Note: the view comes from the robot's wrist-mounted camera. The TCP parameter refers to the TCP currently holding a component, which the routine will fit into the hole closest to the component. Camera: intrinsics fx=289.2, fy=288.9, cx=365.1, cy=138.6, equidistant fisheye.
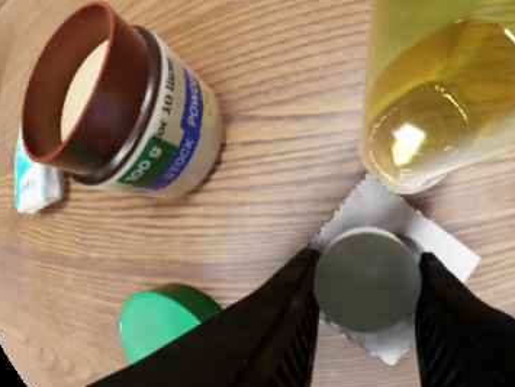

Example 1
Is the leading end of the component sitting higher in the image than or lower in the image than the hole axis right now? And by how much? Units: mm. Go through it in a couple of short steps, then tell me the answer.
Leading end at [366, 271], hole at [384, 278]
Gap along the axis ≈ 1.5 mm
Pushed straight in, it lands at [366, 271]
Its miss has a component of 7.7 px toward the top of the picture
Scale that way ≈ 2.52 px/mm
Offset = 7.7 / 2.52 = 3.1 mm
Final answer: higher, 3.1 mm
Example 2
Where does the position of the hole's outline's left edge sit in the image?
[335, 278]
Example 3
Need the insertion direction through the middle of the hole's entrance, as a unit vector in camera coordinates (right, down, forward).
[-0.02, 0.25, 0.97]
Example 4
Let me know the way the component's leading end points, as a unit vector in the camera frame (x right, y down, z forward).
[0.00, 0.25, 0.97]
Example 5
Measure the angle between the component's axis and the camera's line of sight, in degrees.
12°
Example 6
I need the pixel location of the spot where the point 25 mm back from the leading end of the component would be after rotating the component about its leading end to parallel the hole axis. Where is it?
[368, 289]
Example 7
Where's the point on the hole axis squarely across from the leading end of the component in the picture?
[385, 279]
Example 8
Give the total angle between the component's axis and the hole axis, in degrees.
1°
